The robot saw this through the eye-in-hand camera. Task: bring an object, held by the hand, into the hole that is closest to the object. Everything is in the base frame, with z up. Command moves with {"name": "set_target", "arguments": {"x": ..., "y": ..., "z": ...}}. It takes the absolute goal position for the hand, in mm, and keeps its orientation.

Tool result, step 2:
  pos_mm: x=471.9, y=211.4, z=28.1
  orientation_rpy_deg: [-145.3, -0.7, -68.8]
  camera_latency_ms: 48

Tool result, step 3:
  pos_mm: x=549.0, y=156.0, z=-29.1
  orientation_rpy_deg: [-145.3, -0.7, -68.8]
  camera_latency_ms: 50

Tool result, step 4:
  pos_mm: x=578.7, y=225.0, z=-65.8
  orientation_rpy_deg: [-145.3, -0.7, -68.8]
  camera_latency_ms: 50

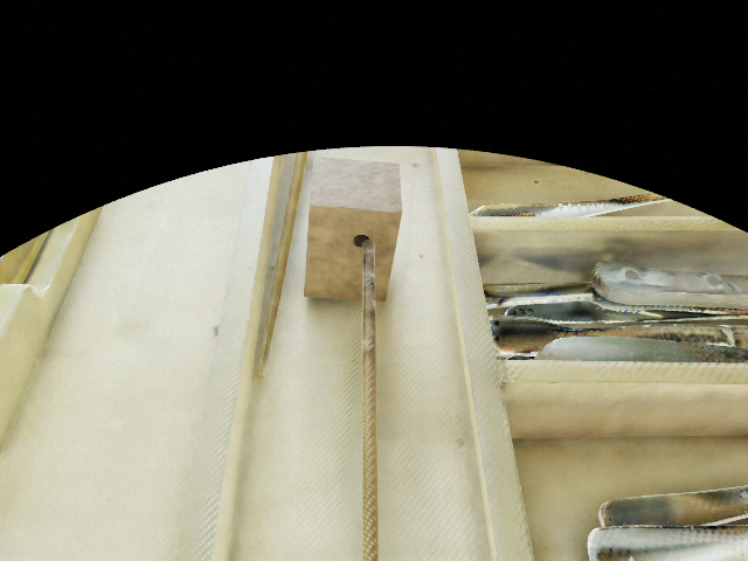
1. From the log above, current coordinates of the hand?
x=578.7, y=225.0, z=-65.8
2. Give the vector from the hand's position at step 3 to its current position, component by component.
x=29.7, y=69.0, z=-36.7
